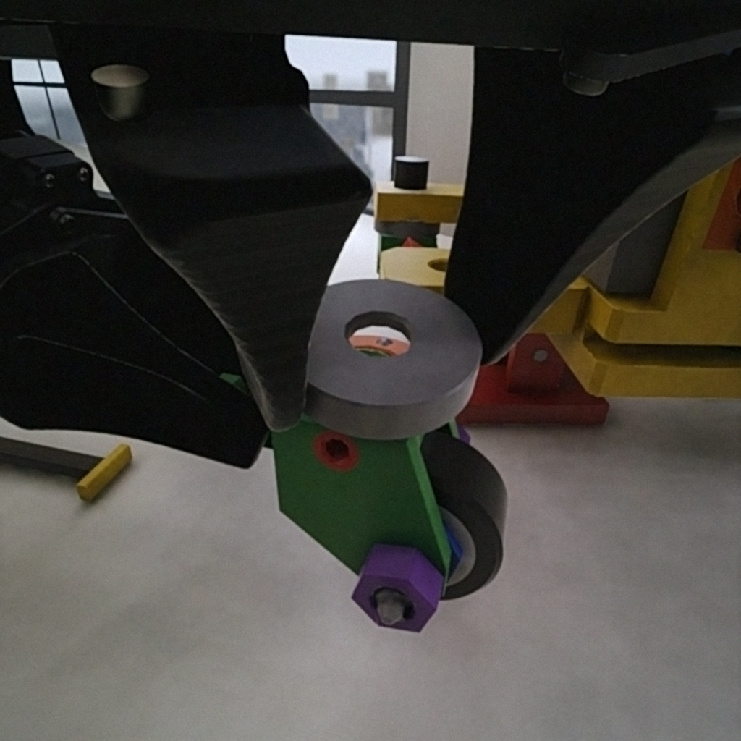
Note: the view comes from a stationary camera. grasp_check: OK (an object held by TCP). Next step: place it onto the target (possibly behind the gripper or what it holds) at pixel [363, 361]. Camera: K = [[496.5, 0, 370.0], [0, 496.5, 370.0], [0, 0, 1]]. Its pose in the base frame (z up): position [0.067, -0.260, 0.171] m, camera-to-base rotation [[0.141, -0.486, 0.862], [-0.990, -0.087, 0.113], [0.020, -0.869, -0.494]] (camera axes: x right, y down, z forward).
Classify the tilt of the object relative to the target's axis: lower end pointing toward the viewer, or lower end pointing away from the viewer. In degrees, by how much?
13 deg away
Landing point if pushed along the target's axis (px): [376, 396]
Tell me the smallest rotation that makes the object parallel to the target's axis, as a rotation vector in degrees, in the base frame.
[-4, 13, 0]
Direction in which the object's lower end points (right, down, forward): [-0.06, 0.73, 0.68]
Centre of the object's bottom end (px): [377, 366]
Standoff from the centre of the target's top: 9 mm
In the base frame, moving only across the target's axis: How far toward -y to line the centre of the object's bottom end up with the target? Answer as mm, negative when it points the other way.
-6
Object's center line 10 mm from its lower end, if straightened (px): [378, 329]
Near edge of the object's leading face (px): [376, 441]
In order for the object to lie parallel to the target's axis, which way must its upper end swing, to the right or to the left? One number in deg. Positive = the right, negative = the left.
-2
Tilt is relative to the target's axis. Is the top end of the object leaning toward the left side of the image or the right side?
Right side
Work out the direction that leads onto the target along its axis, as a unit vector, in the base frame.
[0.00, 0.00, -1.00]
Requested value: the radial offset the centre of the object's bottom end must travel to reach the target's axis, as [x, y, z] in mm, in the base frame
[17.8, 6.1, 0.0]
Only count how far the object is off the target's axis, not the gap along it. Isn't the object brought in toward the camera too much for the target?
Yes
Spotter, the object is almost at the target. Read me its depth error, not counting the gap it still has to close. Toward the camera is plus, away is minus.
+18 mm
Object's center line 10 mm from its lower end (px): [380, 334]
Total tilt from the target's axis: 13 deg
